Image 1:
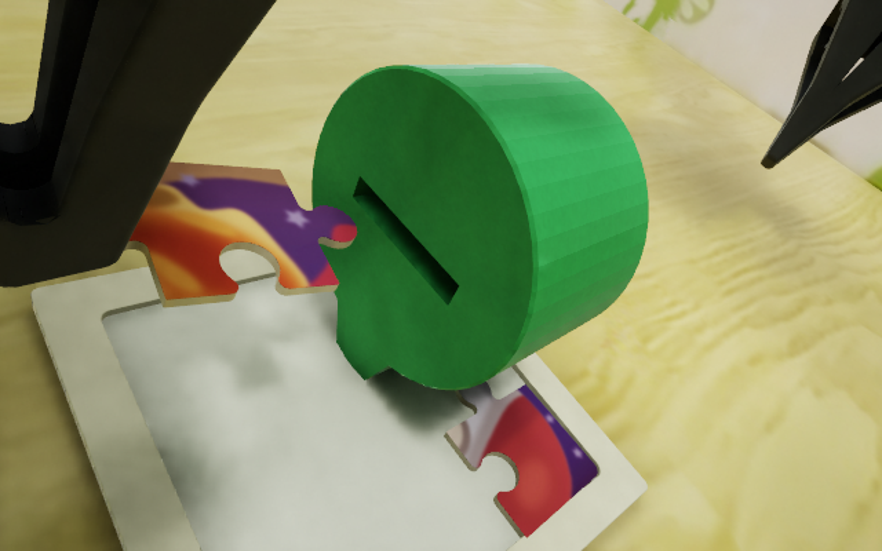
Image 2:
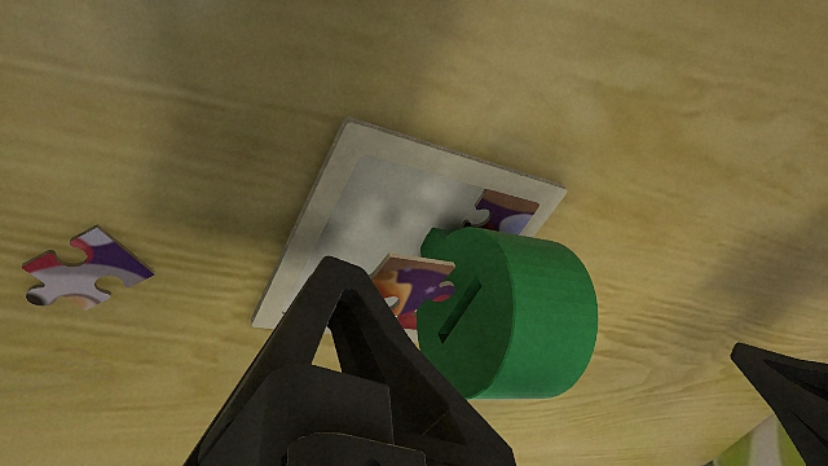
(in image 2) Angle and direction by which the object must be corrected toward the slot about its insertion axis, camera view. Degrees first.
5.1° counterclockwise

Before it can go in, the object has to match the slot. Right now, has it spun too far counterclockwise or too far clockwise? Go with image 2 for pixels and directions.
clockwise

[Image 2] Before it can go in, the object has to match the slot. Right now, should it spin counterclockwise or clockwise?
counterclockwise

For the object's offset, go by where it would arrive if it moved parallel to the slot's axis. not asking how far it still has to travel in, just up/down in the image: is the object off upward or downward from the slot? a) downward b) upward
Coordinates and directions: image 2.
b

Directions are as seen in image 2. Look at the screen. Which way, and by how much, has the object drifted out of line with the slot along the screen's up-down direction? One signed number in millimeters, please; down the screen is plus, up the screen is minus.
-7 mm

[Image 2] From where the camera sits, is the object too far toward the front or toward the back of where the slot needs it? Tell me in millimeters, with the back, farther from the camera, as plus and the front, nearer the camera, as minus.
-4 mm

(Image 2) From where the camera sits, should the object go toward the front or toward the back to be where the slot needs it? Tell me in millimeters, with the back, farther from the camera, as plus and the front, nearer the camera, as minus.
+4 mm

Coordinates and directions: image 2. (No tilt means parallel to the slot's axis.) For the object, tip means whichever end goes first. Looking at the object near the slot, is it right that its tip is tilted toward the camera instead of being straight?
No

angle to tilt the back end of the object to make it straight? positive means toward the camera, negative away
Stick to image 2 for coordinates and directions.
-11.0°

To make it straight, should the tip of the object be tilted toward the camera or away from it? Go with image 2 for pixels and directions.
The tip should be tilted 11.0° toward the camera.
